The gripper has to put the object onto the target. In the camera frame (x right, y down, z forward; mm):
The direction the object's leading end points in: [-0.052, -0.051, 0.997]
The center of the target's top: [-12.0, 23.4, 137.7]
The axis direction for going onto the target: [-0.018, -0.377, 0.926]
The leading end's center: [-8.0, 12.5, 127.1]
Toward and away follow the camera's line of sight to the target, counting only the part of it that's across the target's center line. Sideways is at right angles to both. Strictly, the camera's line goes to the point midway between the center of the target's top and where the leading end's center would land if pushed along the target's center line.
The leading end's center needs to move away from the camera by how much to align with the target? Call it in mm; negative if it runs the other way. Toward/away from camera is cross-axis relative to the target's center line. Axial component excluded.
14
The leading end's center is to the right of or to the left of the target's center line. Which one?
Right
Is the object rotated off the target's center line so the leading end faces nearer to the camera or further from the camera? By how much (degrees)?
19 degrees further
